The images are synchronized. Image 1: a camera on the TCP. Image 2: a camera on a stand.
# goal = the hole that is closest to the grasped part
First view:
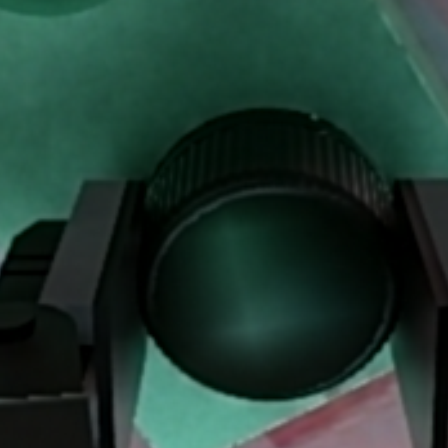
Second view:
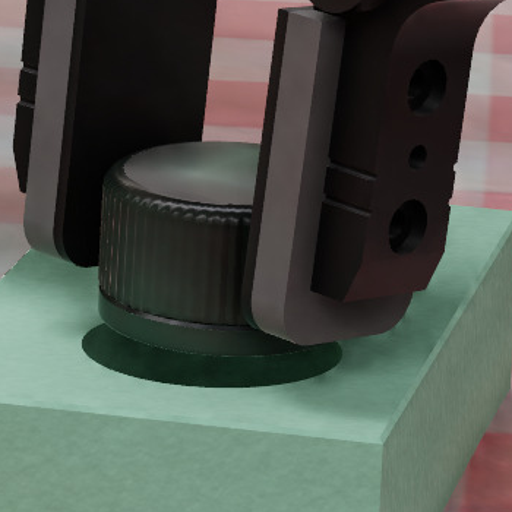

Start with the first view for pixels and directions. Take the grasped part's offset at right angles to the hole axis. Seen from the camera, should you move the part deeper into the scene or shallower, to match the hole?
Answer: Deeper
